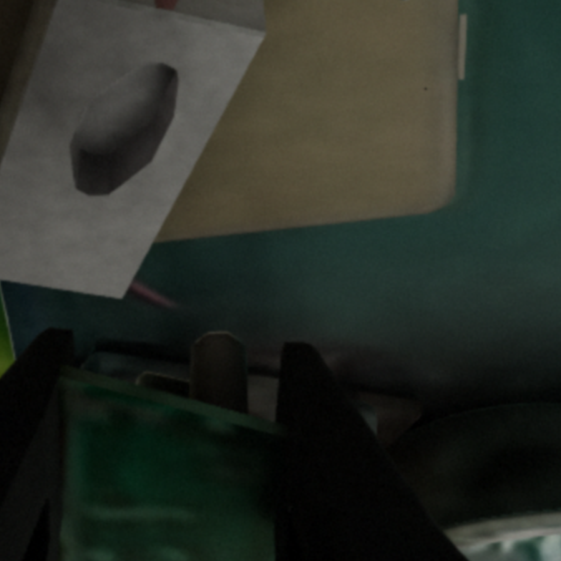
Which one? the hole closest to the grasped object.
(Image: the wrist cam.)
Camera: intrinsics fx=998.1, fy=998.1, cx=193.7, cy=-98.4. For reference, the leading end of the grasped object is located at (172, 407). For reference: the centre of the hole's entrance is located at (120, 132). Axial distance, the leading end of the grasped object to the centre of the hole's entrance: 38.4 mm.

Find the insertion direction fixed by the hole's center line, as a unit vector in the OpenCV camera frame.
[-0.02, -0.63, 0.78]
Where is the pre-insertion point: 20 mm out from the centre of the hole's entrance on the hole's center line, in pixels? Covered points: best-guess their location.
(113, 264)
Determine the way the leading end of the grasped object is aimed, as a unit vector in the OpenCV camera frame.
[-0.03, -0.51, 0.86]
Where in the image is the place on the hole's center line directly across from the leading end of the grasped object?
(105, 417)
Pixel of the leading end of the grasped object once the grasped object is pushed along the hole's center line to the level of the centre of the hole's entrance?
(172, 122)
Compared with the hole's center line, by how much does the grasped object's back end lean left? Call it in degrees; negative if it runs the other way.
0
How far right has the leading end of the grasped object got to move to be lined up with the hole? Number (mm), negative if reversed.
-7
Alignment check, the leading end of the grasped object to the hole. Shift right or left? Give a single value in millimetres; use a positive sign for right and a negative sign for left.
-7
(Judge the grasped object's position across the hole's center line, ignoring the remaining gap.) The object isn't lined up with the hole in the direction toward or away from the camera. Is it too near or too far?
Too near
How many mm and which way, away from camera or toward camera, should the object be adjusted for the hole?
3 mm away from the camera.
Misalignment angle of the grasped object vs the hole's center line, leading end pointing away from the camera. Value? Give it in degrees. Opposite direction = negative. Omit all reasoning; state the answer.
8
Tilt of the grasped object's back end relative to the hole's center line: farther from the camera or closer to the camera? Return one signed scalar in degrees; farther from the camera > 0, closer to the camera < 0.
-8
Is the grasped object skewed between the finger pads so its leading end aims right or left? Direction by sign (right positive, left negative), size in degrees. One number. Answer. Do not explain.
-4
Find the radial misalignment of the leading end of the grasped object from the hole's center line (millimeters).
8 mm
